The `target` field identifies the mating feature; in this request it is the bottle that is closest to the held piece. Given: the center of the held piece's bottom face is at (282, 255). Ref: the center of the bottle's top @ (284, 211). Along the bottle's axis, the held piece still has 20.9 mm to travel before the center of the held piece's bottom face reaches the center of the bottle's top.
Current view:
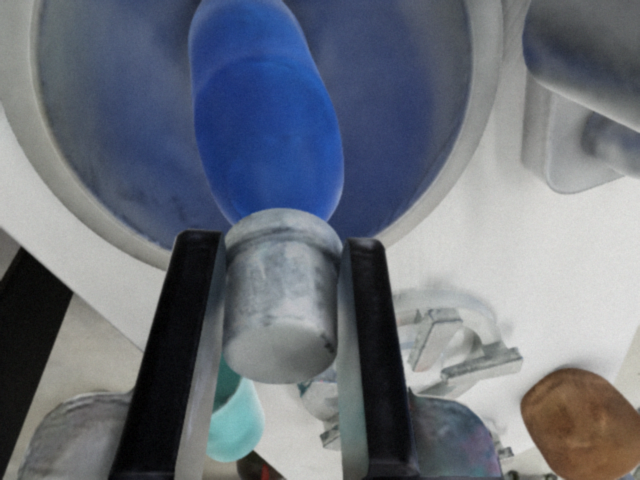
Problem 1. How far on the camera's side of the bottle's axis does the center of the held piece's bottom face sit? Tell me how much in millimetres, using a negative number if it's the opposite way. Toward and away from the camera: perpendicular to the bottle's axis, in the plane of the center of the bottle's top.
3.8
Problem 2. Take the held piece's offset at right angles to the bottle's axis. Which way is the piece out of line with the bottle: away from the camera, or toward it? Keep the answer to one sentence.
It is out of line toward the camera.
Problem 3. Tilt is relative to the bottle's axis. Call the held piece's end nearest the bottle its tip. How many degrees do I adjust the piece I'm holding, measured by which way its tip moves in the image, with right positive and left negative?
-8°
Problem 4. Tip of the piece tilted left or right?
Right
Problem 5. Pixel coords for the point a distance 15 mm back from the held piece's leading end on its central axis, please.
(281, 311)
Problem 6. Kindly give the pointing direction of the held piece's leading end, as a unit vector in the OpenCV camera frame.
[-0.05, -0.65, 0.76]
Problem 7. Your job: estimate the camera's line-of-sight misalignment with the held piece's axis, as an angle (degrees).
43
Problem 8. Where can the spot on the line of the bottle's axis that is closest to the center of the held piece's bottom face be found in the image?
(296, 266)
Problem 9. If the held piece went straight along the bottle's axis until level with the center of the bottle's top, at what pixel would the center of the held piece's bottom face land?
(272, 200)
